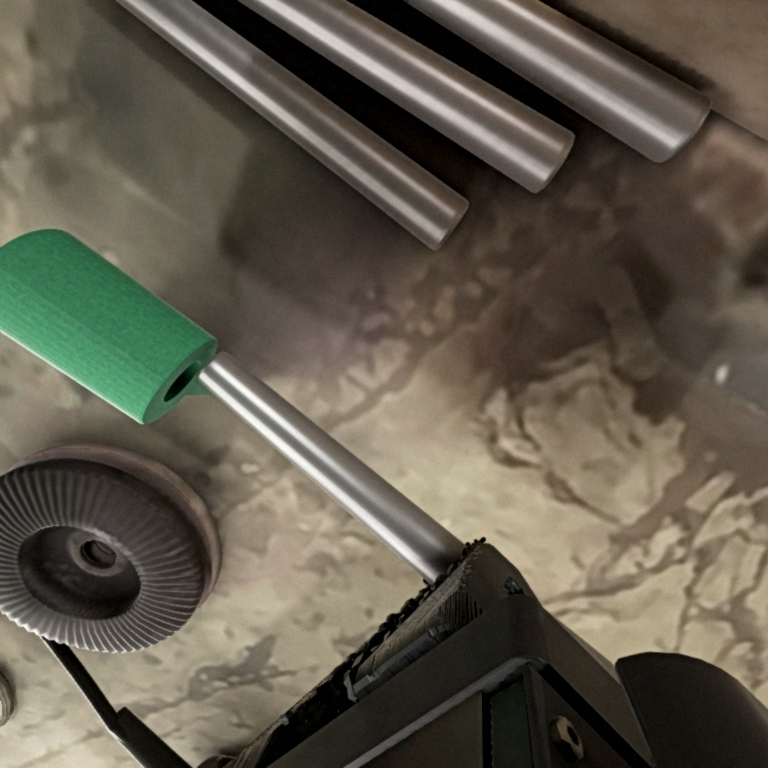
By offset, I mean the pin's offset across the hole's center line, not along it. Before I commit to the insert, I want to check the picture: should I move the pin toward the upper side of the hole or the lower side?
Move it toward the lower side in the picture.
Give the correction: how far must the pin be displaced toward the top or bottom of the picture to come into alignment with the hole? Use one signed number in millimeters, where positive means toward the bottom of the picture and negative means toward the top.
+7.8 mm
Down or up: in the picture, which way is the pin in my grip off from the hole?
up
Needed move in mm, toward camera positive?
-3.5 mm
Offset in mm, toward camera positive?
3.5 mm
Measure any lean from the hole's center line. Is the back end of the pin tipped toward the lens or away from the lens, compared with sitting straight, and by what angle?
Toward the lens, 2°
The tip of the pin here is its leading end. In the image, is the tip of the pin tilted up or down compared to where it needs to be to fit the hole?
up
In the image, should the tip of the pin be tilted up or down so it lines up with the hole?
down
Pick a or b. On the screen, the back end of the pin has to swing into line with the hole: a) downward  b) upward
b
